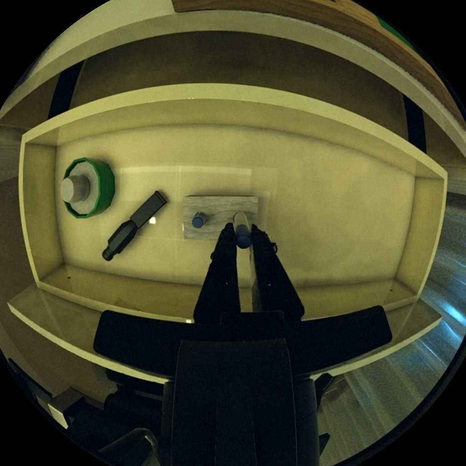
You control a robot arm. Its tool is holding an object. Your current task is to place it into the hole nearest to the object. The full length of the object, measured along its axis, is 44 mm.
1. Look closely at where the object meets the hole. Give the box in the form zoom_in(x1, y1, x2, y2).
zoom_in(200, 180, 300, 280)
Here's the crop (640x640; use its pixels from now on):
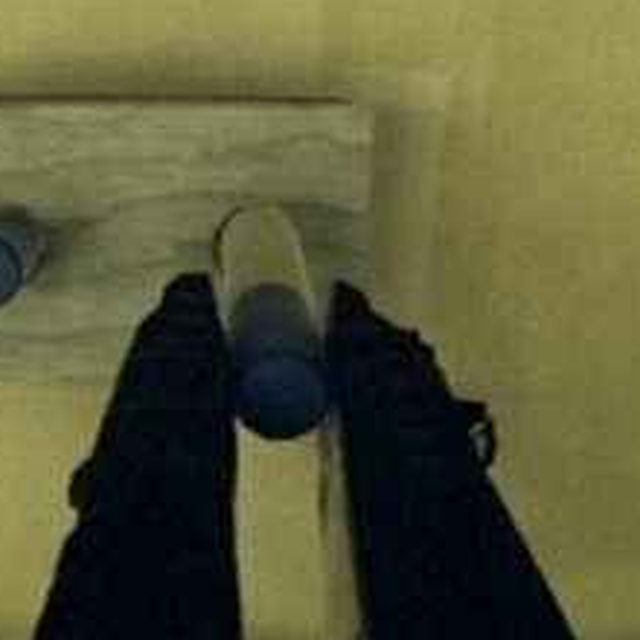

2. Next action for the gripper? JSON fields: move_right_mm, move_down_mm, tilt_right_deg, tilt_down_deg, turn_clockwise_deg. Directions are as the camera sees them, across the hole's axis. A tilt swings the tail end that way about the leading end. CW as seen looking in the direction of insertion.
{"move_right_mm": 0.1, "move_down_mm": 2.9, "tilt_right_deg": 1, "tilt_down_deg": -7, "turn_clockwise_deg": 0}
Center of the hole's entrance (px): (253,248)
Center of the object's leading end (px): (259,240)
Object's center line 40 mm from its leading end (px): (279,381)
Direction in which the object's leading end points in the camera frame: [-0.01, -0.38, 0.92]

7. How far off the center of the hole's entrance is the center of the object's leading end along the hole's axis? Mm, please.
Unclear when looking along the axis: roughly 6 to 22 mm. A look from the side would settle it.
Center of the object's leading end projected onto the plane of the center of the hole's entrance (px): (252,225)
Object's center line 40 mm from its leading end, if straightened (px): (293,324)
